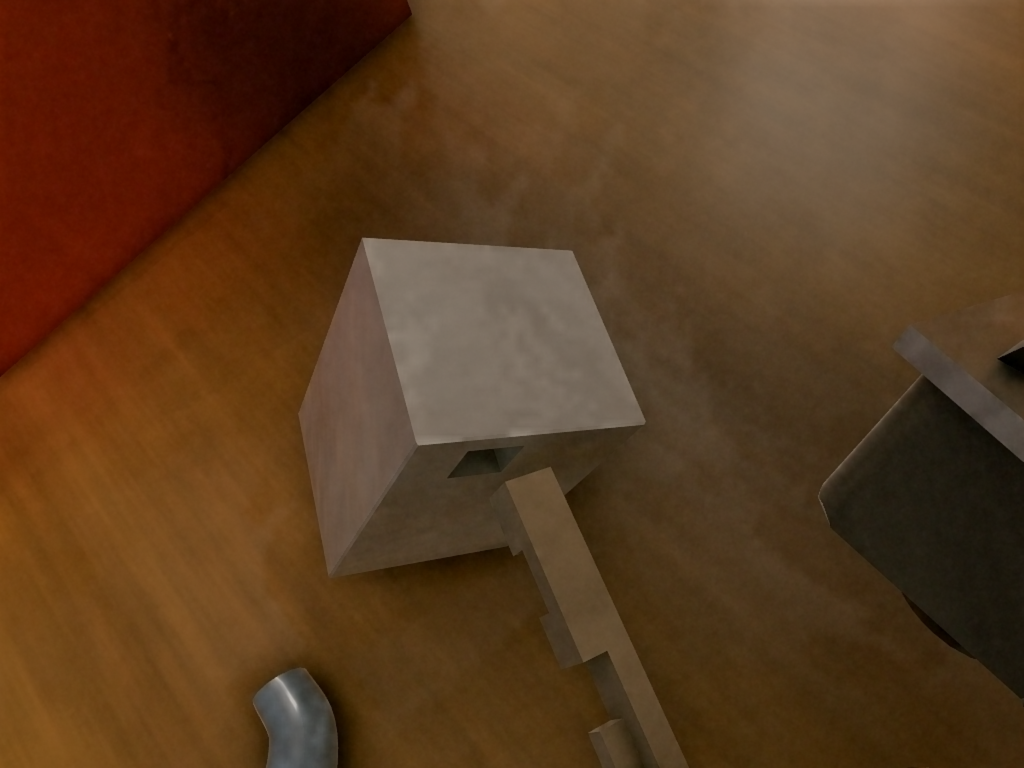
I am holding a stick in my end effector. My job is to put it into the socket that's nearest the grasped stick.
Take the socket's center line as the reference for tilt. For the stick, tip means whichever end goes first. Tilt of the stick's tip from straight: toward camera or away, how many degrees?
Toward, 7°

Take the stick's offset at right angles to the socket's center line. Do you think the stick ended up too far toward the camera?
No

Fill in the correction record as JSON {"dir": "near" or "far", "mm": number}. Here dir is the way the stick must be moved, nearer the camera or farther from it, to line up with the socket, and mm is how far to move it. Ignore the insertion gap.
{"dir": "near", "mm": 1.1}

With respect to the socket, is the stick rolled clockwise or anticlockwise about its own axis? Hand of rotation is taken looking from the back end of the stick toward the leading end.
anticlockwise

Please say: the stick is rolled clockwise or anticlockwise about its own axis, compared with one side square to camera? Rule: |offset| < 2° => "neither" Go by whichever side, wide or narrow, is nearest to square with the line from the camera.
clockwise

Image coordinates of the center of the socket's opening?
[485, 462]

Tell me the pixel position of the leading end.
[519, 482]

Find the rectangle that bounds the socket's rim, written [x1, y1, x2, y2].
[446, 445, 525, 478]

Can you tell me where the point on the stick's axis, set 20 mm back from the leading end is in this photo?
[567, 591]

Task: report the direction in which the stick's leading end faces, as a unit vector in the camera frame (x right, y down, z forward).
[-0.40, -0.86, 0.31]

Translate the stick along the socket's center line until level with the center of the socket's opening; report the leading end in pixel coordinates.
[510, 456]

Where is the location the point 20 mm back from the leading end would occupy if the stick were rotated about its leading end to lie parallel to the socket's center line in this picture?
[555, 594]
